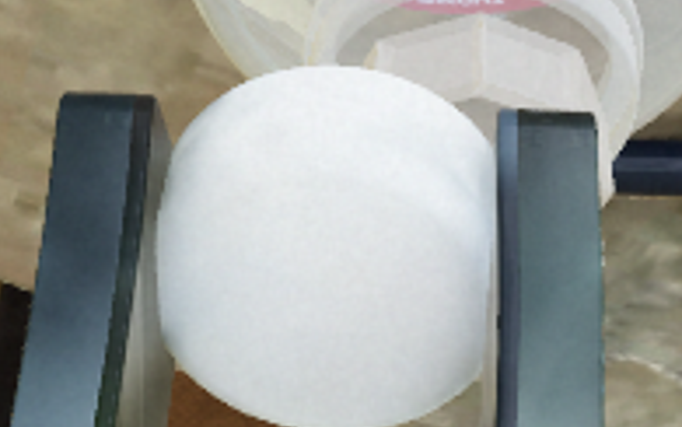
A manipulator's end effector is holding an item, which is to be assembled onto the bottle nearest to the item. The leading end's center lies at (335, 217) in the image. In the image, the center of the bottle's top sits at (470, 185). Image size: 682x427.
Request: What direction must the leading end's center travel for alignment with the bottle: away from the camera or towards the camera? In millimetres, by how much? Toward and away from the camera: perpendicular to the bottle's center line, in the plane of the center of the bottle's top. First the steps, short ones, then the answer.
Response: Leading end at (335, 217), bottle at (470, 185)
Gap along the axis ≈ 3.1 mm
Pushed straight on, it lands at (337, 188)
Its miss has a component of 7.7 px away from the camera
Scale that way ≈ 9.09 px/mm
Offset = 7.7 / 9.09 = 0.8 mm
So: towards, 0.8 mm
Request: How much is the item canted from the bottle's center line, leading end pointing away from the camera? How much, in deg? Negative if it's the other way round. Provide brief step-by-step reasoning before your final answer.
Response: If it were straight, the item would be seen about 47° from end-on
It's seen about 36° from end-on
Its rear end leans 47 - 36 = 11° towards the camera, so its leading end points away from the camera
So: 11
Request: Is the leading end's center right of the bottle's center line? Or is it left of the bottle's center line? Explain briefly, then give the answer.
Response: Leading end at (335, 217), bottle at (470, 185)
Gap along the axis ≈ 3.1 mm
Pushed straight on, it lands at (337, 188)
Its miss has a component of 132.4 px left
Scale that way ≈ 13.02 px/mm
Offset = 132.4 / 13.02 = 10.2 mm
So: left
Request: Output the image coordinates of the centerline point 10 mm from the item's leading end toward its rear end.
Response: (325, 298)
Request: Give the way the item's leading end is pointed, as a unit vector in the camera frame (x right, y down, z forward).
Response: [0.09, -0.56, 0.82]
